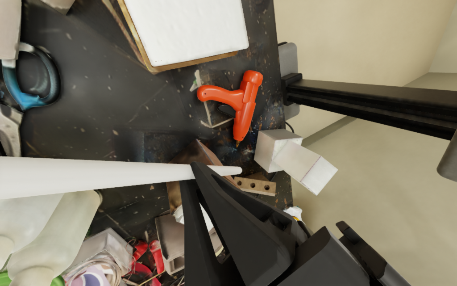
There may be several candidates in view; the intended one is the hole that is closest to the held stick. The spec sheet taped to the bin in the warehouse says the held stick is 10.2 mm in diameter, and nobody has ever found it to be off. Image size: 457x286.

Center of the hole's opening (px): (252, 185)
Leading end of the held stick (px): (238, 170)
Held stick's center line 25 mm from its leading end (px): (232, 170)
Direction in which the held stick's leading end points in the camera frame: [0.34, 0.15, 0.93]
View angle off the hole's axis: 10.0 degrees
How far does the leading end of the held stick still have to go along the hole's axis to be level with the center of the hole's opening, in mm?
Can't tell exactly when looking along the axis: probably 134 to 172 mm. A look from the side would help.
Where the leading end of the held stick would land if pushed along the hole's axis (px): (250, 185)
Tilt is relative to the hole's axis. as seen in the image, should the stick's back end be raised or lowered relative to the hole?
it should be raised.
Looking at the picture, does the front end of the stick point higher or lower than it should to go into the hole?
higher
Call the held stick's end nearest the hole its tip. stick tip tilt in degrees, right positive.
7.0
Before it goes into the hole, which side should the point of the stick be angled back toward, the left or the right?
It should be angled back toward the left.
